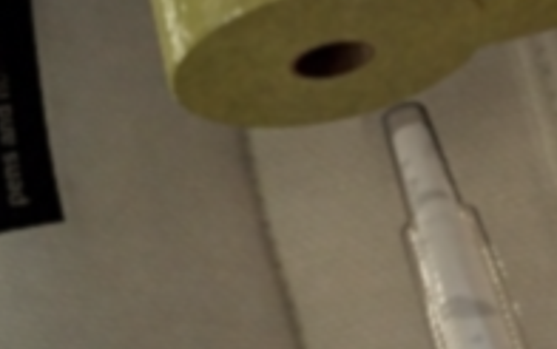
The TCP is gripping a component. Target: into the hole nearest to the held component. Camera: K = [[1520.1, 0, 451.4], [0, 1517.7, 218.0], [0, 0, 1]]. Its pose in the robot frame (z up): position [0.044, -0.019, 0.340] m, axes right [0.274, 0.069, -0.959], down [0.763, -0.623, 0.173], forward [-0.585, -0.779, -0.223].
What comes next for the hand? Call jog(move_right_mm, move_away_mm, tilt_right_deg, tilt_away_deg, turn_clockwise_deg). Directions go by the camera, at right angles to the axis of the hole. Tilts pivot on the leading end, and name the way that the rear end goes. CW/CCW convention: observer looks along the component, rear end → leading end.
jog(-6.7, -6.4, -3, 12, 0)
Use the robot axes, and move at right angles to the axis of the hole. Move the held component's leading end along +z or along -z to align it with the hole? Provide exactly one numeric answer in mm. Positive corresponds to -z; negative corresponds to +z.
-7.8
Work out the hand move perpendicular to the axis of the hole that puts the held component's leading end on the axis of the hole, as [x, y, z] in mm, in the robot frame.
[1.6, 4.7, 7.8]
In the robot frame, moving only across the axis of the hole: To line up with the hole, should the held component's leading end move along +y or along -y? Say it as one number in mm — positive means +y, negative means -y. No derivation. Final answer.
4.7
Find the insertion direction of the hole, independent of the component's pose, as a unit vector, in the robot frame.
[-0.95, 0.32, 0.00]
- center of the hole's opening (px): (331, 60)
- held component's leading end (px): (403, 113)
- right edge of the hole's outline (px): (369, 51)
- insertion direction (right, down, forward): [-0.24, -0.92, 0.30]
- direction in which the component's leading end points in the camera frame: [-0.27, -0.83, 0.49]
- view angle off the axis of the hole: 66 degrees
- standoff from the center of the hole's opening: 6.0 mm
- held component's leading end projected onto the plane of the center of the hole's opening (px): (391, 68)
